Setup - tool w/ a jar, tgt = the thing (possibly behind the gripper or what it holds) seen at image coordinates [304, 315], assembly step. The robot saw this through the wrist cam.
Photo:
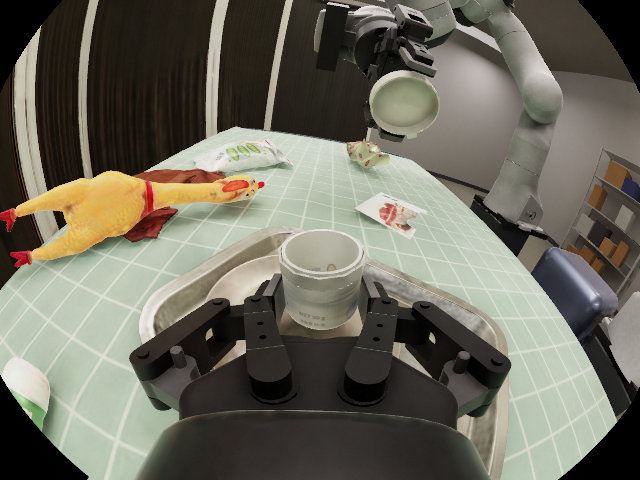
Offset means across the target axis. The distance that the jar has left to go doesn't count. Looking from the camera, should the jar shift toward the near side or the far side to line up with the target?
Near side

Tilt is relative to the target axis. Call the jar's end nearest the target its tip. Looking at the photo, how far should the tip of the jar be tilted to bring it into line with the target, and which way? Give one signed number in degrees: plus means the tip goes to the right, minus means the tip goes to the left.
-10°

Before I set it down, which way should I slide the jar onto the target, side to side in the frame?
Left
